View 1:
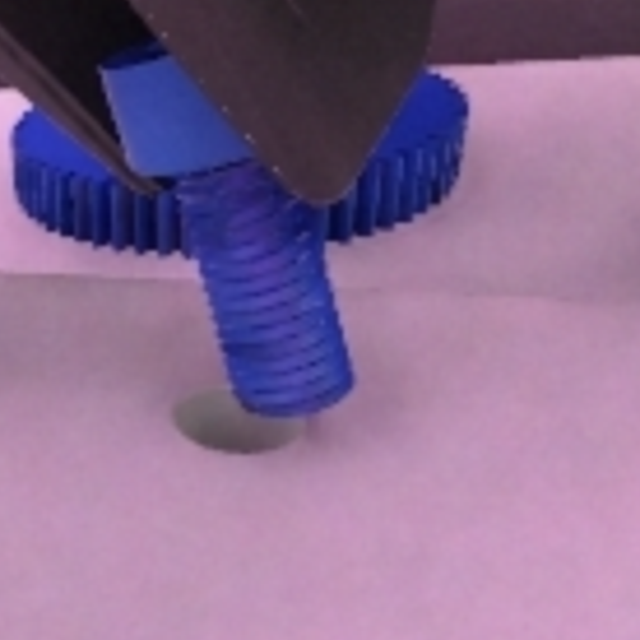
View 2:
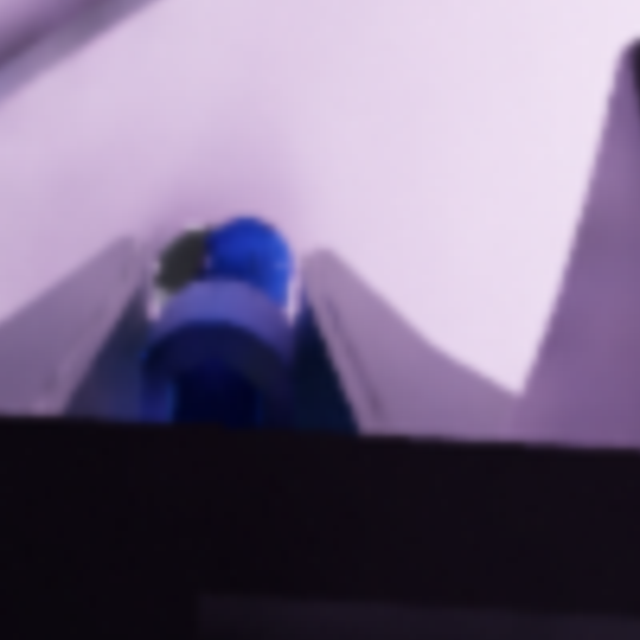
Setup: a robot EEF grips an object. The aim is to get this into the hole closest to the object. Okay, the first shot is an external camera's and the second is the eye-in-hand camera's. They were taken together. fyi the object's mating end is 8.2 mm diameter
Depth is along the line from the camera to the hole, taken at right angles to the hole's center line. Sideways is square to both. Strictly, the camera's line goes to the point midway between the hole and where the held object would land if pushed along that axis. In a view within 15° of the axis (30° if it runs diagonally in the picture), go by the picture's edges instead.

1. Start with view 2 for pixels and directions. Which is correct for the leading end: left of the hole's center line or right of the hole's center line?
Right
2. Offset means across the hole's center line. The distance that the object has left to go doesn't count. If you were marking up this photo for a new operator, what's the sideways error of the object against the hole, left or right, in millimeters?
Right, 3.8 mm
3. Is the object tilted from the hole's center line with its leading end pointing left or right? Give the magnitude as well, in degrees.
15.9° right
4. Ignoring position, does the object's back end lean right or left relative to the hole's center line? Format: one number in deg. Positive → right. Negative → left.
-15.9
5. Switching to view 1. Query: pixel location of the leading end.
(293, 390)
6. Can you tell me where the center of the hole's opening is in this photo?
(237, 415)
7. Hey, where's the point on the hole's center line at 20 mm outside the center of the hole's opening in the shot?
(246, 177)
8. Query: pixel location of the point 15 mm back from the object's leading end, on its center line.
(242, 208)
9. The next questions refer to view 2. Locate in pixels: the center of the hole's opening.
(205, 283)
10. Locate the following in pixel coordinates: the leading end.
(246, 265)
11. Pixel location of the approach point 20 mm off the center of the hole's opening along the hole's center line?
(244, 359)
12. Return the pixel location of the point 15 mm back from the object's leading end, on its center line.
(228, 338)
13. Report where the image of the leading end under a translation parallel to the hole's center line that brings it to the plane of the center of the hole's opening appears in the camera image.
(240, 255)
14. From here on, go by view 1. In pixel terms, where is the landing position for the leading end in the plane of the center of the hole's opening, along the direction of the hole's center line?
(291, 420)
